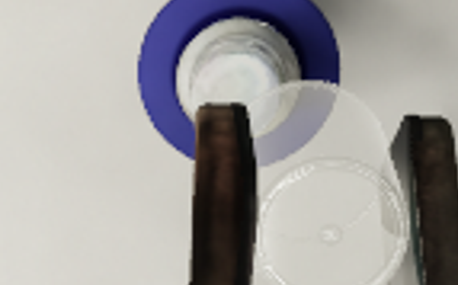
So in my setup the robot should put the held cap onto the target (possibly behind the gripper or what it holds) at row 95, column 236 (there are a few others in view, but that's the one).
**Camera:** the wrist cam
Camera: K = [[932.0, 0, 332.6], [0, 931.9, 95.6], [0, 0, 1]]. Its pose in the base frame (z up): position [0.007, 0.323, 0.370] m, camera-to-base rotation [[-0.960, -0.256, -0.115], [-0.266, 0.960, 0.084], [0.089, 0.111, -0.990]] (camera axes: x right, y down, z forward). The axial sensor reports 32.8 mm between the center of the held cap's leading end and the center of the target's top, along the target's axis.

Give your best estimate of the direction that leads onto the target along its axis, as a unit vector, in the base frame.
[0.00, 0.00, -1.00]
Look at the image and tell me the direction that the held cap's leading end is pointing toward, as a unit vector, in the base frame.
[0.06, -0.09, -0.99]
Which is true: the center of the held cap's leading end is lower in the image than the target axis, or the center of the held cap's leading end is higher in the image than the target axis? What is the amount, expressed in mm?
7.4 mm lower
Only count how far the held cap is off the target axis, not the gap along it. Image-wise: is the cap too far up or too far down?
Too far down
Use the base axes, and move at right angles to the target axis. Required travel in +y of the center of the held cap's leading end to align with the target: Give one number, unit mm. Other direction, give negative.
-4.0
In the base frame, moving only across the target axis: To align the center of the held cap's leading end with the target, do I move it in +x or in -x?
+x
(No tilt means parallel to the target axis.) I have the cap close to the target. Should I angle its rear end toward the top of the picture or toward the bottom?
Top
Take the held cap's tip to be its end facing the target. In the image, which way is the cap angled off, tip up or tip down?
Tip up
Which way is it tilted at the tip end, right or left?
left
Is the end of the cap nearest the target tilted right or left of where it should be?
left
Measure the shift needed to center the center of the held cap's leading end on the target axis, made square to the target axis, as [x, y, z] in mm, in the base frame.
[13.2, -4.0, 0.0]
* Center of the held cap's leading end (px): (305, 162)
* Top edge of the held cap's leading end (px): (306, 79)
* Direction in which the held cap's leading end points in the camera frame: [-0.13, -0.21, 0.97]
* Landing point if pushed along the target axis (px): (295, 132)
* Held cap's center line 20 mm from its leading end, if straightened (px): (314, 188)
